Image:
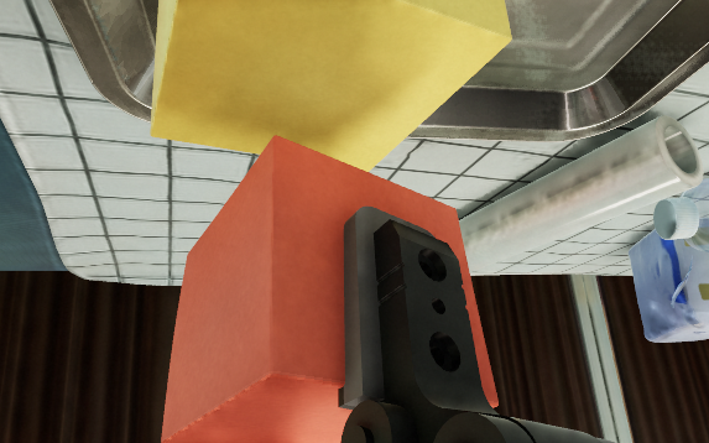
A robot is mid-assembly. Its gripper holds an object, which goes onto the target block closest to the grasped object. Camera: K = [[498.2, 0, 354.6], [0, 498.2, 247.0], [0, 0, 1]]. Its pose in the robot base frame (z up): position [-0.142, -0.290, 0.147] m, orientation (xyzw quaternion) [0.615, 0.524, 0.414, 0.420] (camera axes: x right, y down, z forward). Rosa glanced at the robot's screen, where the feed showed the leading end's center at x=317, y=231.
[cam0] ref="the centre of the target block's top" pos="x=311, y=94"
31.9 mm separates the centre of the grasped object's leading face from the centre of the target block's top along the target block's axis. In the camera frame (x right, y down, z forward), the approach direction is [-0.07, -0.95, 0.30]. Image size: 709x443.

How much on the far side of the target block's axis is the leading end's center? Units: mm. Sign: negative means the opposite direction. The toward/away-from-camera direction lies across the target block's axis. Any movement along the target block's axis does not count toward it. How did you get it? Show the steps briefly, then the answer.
Leading end at x=317, y=231, target block at x=311, y=94
Gap along the axis ≈ 31.9 mm
Pushed straight on, it lands at x=311, y=121
Its miss has a component of 26.7 px further from the camera
Scale that way ≈ 2.21 px/mm
Offset = 26.7 / 2.21 = 12.1 mm
Final answer: 12.1
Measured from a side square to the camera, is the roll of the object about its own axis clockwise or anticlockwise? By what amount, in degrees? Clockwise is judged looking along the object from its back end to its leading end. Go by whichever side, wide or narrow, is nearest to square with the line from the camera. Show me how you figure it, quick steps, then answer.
Across its leading end, its midline runs from x=224, y=201 to x=393, y=255
Square to the camera, that would run from x=218, y=234 to x=413, y=228
So it's rolled about 32° clockwise
Final answer: clockwise, 32°
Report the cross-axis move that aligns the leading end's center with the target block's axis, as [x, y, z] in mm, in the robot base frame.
[-11.9, 2.2, 0.0]
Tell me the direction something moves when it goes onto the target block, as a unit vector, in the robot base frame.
[0.00, 0.00, -1.00]
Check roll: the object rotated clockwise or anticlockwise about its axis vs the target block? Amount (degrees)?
clockwise, 9°
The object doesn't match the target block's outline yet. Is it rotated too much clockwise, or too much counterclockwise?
It's rotated too much clockwise.
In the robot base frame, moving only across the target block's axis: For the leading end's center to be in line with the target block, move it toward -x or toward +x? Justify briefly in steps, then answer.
Move to the right ≈ 0.2 mm, along [0.16, 0.99, 0.00]
Move further from the camera ≈ -12.1 mm, along [0.99, -0.16, 0.00]
x: 0.2 × 0.16 + -12.1 × 0.99 = -11.9 mm
Final answer: -x
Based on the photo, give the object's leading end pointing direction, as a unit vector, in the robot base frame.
[0.25, -0.03, -0.97]
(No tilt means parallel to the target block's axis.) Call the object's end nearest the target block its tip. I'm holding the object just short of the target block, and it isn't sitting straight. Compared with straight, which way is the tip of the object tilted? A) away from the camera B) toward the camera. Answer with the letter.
A
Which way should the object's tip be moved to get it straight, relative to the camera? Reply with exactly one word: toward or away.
toward
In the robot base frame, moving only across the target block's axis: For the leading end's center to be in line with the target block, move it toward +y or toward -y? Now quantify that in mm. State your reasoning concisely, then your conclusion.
Move to the right ≈ 0.2 mm, along [0.16, 0.99, 0.00]
Move further from the camera ≈ -12.1 mm, along [0.99, -0.16, 0.00]
y: 0.2 × 0.99 + -12.1 × -0.16 = 2.1 mm
Final answer: +y, 2.1 mm
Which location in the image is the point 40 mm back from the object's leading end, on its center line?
x=322, y=389
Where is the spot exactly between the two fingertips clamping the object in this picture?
x=323, y=300
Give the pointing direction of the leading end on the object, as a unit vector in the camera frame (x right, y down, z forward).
[-0.07, -0.84, 0.54]
